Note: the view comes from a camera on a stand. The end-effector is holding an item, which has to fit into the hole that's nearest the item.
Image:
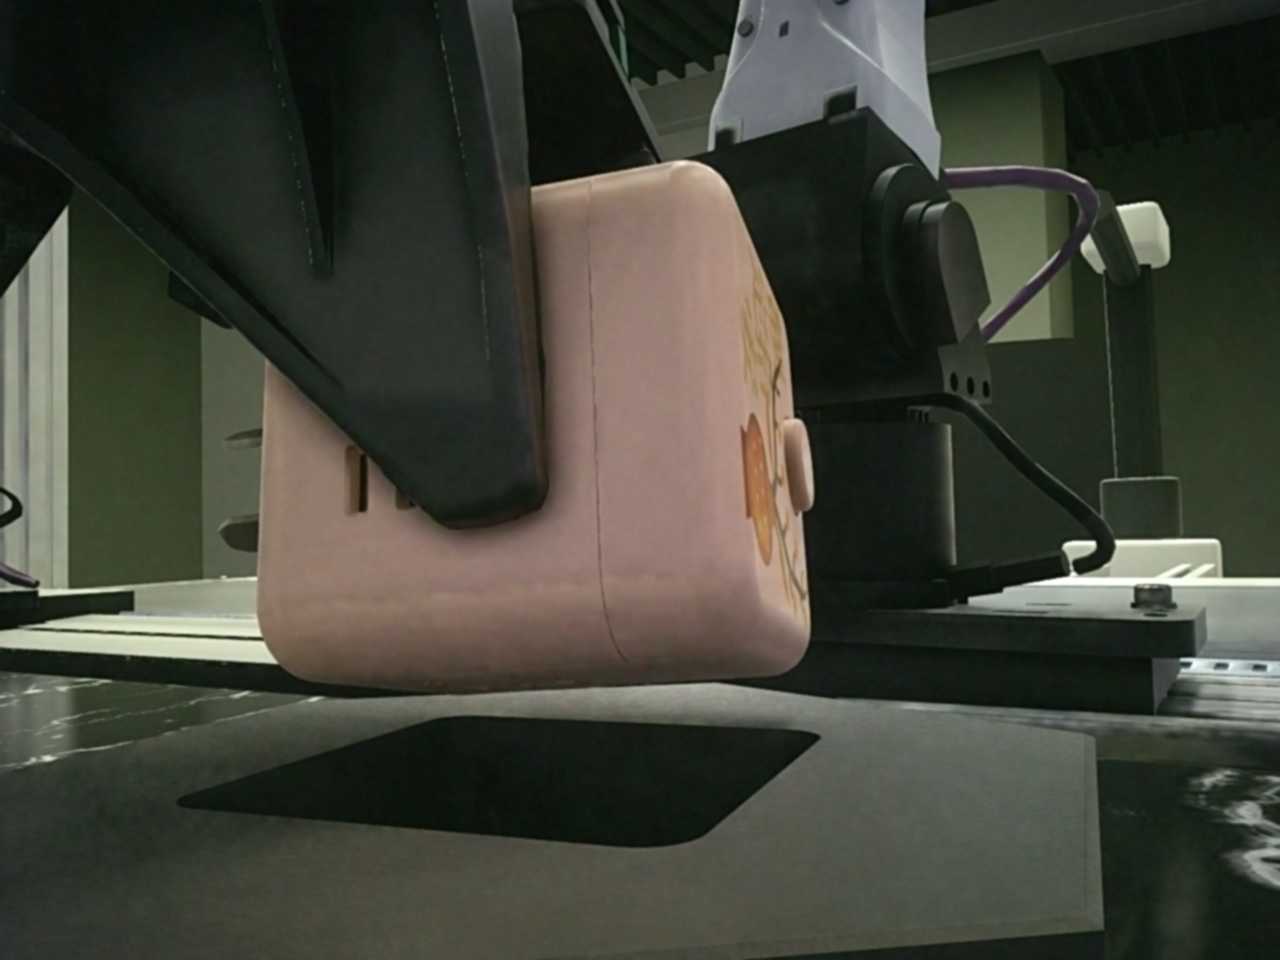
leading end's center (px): [565, 678]
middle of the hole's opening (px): [532, 763]
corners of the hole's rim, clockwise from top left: [152, 805], [448, 714], [829, 731], [683, 852]
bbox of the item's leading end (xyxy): [269, 649, 801, 698]
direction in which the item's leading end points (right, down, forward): [0.04, 0.97, -0.24]
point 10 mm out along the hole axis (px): [531, 679]
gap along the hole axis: 8.6 mm
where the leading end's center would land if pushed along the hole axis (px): [567, 746]

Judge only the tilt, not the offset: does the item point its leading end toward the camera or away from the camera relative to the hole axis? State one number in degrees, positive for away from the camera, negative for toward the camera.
-11

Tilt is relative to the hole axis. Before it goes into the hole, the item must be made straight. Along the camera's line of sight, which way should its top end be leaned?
Toward the camera

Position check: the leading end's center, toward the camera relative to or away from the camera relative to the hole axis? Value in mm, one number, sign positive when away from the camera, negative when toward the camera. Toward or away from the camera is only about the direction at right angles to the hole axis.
9.9

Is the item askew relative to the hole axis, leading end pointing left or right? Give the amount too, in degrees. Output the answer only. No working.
0°

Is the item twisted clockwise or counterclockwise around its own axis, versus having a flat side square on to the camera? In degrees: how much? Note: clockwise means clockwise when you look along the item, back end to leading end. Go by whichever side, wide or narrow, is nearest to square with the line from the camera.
19° clockwise

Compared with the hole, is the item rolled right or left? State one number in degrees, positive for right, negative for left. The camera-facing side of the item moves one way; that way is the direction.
7
